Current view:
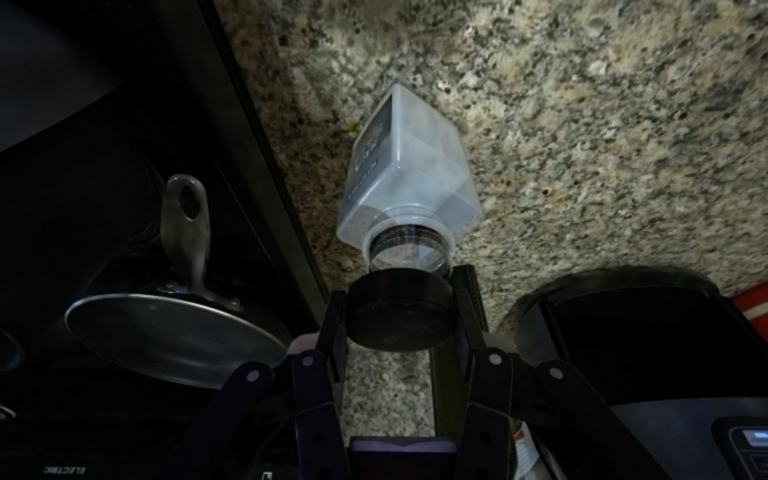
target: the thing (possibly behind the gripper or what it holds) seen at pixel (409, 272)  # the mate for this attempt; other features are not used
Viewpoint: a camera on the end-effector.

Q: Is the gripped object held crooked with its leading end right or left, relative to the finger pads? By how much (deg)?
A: 0 deg
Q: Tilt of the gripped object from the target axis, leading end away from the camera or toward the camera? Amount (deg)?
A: 3 deg toward
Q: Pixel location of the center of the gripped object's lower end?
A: (399, 297)
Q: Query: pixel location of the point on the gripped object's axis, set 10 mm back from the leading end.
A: (400, 315)
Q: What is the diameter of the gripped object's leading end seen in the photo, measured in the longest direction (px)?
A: 105
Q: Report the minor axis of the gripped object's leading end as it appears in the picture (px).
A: 54
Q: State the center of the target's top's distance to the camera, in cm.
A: 17.1 cm
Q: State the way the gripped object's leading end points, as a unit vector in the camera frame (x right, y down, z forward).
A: [0.02, -0.76, 0.65]
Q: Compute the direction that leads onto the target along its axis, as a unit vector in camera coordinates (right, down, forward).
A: [0.03, -0.72, 0.70]
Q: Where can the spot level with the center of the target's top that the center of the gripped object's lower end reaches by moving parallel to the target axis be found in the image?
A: (399, 271)
